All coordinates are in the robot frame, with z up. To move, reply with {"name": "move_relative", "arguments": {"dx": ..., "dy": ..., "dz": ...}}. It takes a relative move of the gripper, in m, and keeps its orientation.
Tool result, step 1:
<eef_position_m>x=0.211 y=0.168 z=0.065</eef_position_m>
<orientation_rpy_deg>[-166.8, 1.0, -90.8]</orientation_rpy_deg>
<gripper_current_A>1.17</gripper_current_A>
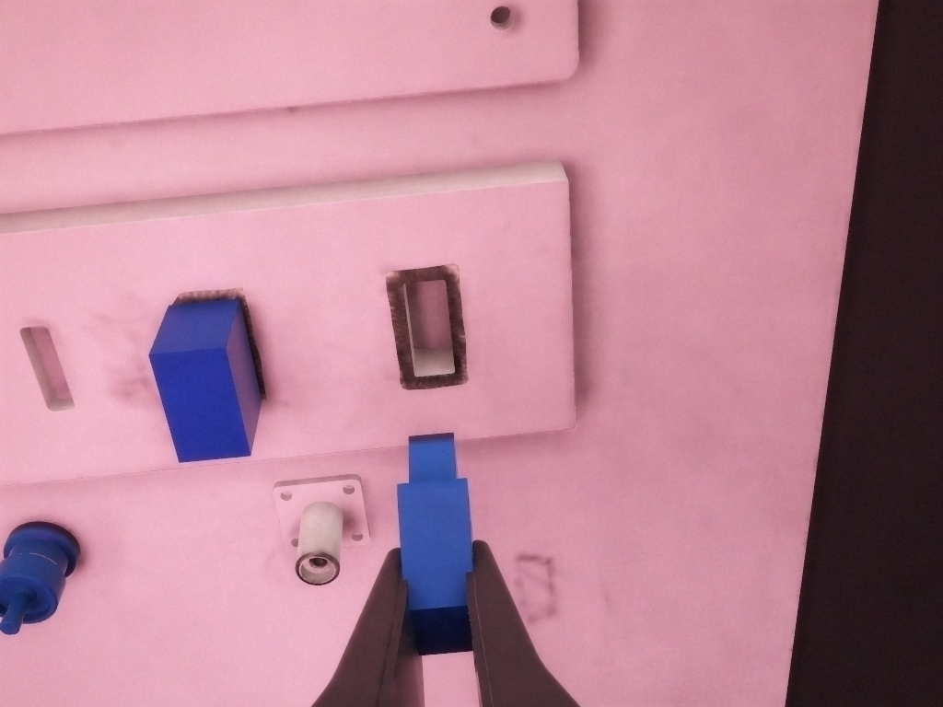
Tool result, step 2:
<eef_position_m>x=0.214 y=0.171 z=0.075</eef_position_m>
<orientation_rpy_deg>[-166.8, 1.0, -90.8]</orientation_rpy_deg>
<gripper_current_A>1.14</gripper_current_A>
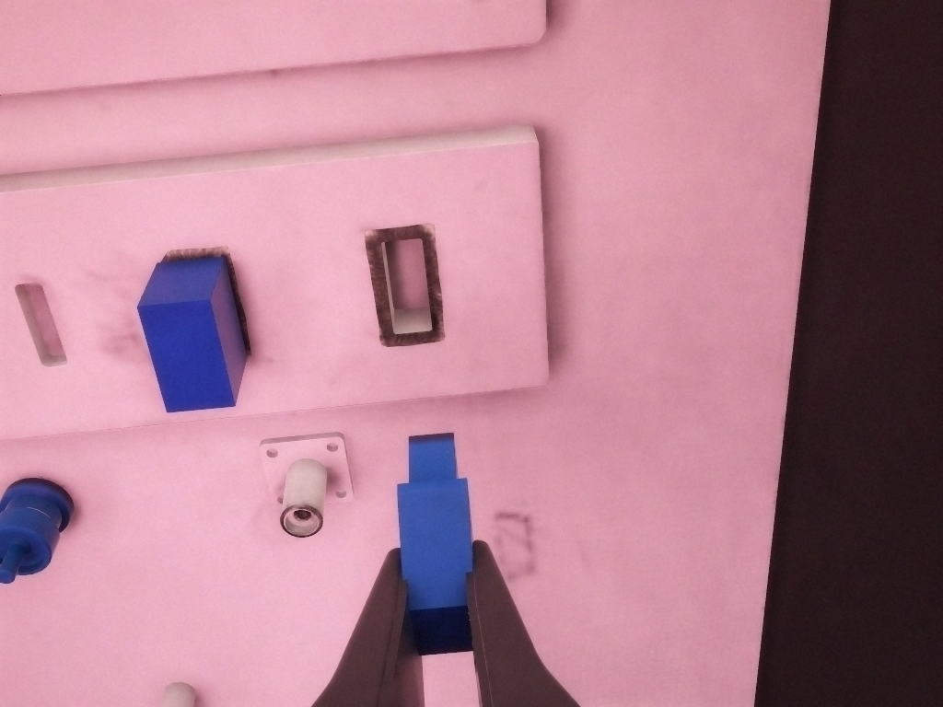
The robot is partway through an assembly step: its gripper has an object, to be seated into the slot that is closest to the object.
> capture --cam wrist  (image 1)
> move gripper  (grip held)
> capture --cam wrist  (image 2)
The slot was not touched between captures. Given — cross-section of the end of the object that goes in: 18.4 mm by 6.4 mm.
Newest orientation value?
[-166.8, 1.0, -90.8]

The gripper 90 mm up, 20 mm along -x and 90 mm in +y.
{"name": "move_relative", "arguments": {"dx": -0.020, "dy": 0.090, "dz": 0.090}}

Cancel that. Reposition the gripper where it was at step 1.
{"name": "move_relative", "arguments": {"dx": -0.003, "dy": -0.003, "dz": -0.010}}
